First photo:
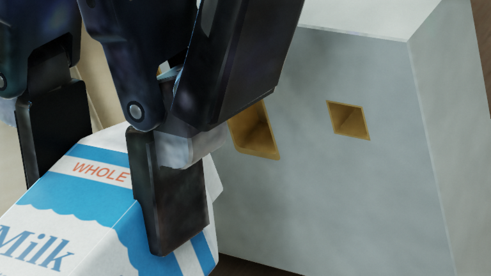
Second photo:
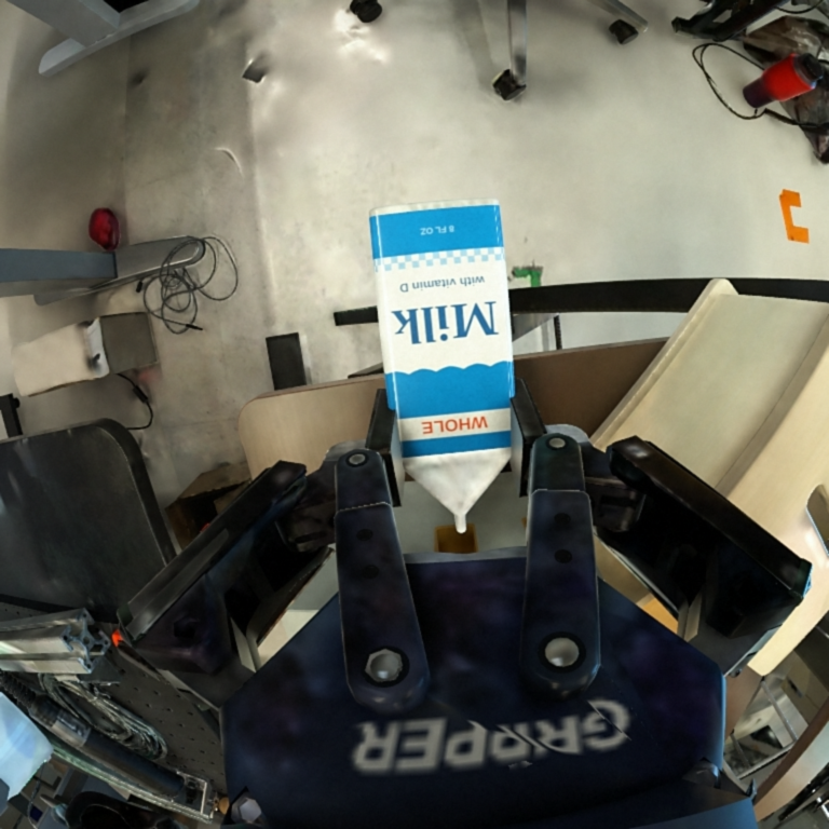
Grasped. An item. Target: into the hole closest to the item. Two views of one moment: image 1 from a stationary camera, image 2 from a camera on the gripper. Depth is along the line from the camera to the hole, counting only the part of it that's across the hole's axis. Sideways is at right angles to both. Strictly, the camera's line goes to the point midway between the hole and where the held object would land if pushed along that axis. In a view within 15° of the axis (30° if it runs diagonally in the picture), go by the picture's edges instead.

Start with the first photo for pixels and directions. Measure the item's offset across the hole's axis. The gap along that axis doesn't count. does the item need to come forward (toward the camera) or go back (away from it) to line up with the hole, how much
forward, 2.8 mm
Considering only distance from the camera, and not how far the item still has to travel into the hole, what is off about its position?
It is too far from the camera
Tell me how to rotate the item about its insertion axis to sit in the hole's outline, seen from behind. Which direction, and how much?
Clockwise, 2 degrees
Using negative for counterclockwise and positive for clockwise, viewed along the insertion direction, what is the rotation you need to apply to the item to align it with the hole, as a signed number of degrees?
+2°
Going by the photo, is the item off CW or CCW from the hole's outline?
It's off 2° CCW.
